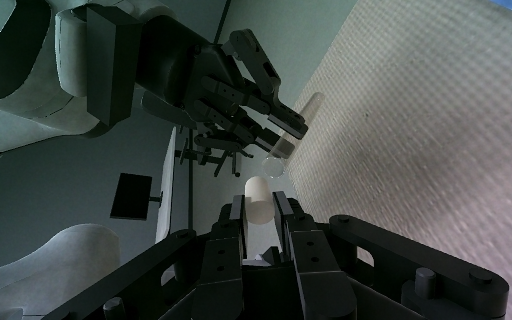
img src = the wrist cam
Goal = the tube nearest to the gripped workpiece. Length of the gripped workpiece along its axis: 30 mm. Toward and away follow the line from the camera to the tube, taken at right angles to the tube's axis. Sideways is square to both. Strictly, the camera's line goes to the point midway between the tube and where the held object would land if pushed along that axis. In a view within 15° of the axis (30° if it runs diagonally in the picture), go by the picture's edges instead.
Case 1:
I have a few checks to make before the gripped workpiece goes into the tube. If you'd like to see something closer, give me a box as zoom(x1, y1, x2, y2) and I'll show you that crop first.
zoom(190, 110, 310, 230)
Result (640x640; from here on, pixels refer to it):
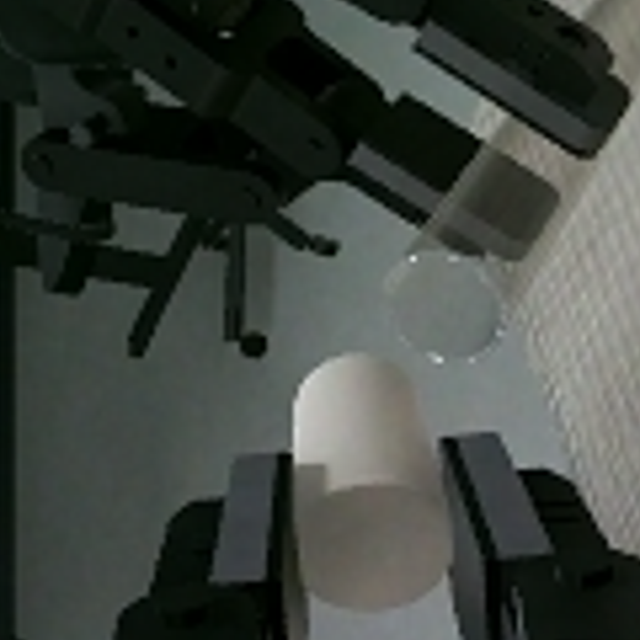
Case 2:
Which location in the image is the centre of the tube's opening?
[442, 311]
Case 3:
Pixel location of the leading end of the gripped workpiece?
[357, 402]
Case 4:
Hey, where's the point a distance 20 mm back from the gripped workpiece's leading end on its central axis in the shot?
[366, 496]
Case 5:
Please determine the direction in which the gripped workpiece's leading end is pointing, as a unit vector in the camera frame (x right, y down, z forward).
[-0.06, -0.47, 0.88]
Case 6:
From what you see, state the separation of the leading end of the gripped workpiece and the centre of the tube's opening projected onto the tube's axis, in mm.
33.5
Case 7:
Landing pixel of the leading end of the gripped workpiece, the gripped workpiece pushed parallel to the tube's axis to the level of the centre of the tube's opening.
[441, 278]
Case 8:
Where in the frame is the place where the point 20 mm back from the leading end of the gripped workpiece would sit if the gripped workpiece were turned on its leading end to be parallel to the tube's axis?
[293, 495]
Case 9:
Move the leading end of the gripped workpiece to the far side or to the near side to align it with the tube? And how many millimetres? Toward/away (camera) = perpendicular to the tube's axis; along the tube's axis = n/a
5.0 mm to the far side
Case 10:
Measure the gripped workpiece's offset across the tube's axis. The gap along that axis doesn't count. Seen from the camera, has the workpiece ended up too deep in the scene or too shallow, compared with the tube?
Too shallow
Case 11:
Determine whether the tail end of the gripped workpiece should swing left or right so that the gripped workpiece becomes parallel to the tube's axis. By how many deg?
21° left
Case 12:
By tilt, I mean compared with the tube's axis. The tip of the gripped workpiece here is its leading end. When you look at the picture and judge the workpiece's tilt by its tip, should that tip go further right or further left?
The tip should go further right.
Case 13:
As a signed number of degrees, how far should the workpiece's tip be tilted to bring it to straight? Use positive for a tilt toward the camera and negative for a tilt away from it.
+15°
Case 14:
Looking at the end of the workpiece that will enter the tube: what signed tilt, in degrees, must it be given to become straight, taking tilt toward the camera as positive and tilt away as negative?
15°
